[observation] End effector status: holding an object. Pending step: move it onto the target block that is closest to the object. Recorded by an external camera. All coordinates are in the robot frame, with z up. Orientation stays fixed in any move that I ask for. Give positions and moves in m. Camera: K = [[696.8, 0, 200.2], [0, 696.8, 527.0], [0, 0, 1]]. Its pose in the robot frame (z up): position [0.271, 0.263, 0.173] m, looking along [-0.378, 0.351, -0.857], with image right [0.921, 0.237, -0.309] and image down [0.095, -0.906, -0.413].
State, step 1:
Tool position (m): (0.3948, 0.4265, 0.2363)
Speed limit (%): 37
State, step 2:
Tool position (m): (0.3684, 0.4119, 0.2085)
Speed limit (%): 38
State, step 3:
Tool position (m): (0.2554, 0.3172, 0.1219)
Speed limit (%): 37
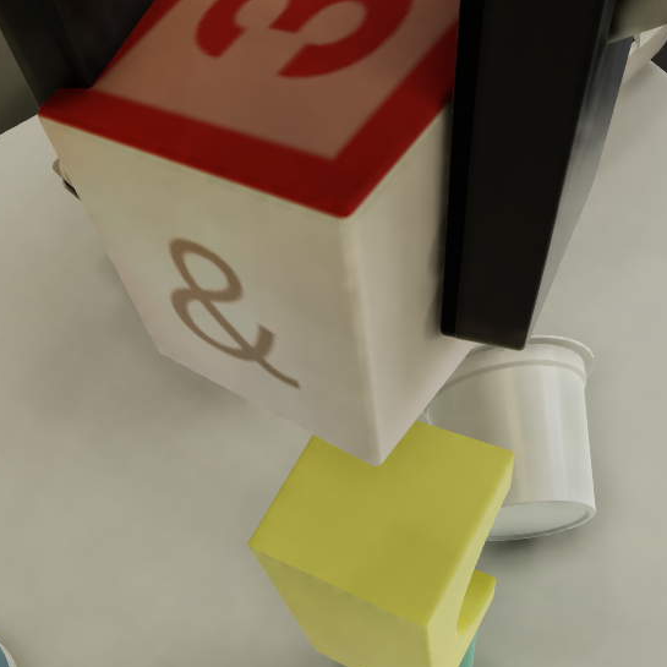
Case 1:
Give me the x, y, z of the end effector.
(0.2554, 0.3172, 0.1219)
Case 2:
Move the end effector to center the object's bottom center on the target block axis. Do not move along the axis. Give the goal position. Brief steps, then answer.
Now at (0.2554, 0.3172, 0.1219)
Move by (0.0017, -0.0070, 0.0000)
x: 0.2554 + 0.0017 = 0.2571
y: 0.3172 - 0.0070 = 0.3102
z: 0.1219 + 0.0000 = 0.1219
=> (0.2571, 0.3102, 0.1219)
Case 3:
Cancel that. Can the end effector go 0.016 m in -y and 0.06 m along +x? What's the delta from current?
(0.0600, -0.0160, 0.0000)
